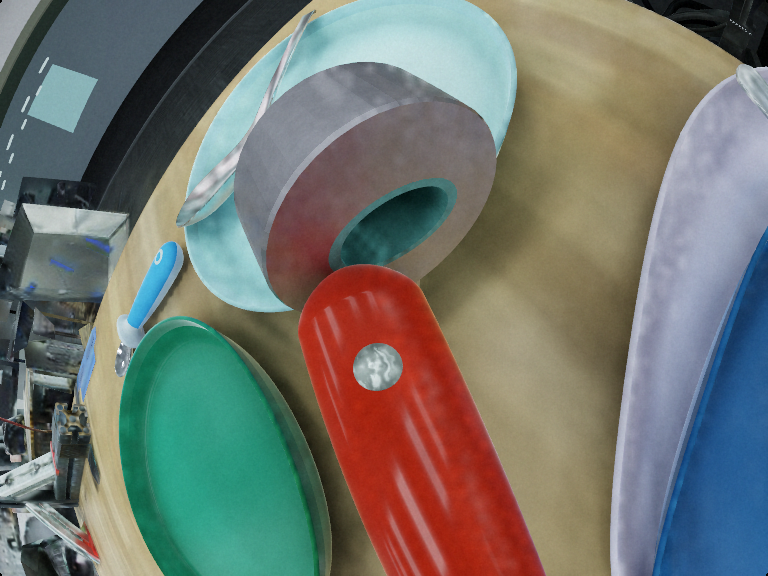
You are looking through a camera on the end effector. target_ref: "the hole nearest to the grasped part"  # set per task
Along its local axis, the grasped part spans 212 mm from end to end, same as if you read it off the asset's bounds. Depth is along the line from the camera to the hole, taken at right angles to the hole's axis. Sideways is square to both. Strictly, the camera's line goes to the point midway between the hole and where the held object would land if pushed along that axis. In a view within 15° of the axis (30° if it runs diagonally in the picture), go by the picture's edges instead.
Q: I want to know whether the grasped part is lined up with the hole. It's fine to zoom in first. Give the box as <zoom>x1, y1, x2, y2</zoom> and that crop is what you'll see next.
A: <zoom>210, 116, 670, 576</zoom>
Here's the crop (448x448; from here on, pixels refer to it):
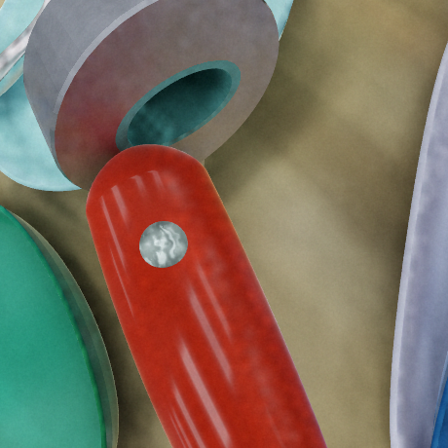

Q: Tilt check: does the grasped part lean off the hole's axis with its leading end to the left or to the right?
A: right

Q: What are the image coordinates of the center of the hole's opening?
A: (182,109)

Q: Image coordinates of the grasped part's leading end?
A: (130,150)

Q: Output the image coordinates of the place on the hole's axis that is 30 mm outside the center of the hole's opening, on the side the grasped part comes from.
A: (318,275)

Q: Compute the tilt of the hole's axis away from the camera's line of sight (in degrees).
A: 57

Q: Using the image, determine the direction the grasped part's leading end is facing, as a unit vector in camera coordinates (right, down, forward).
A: [-0.35, -0.81, 0.47]

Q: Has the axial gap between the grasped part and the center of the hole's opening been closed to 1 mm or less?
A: yes

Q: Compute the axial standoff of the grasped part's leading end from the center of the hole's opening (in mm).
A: 0.4

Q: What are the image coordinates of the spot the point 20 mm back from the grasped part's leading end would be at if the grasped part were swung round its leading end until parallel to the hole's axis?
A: (207,263)

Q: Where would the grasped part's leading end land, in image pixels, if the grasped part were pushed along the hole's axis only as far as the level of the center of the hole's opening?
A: (128,148)
